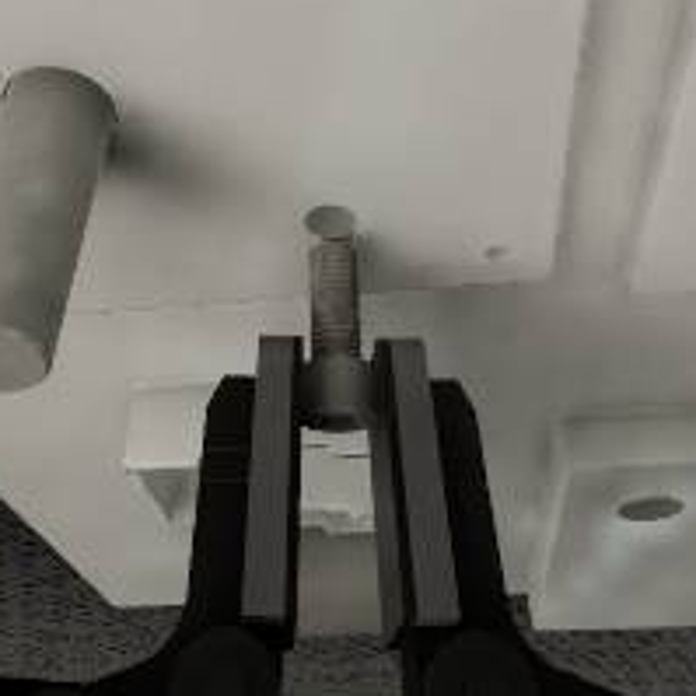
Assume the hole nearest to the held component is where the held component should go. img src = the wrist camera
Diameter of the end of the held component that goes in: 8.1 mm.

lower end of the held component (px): (332, 252)
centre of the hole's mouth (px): (330, 222)
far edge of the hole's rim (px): (331, 237)
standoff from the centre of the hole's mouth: 5.1 mm
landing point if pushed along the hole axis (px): (331, 228)
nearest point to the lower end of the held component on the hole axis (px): (331, 245)
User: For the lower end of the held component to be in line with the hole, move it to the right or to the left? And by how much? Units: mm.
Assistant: left, 0.1 mm
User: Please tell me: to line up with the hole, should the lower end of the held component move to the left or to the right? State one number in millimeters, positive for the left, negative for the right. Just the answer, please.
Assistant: +0.1
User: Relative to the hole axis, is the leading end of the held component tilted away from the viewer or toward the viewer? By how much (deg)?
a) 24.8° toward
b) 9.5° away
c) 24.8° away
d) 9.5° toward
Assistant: d
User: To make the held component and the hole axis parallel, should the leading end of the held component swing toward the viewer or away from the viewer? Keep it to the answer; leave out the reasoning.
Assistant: away
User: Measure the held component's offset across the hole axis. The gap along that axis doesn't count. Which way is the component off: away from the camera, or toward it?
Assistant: away
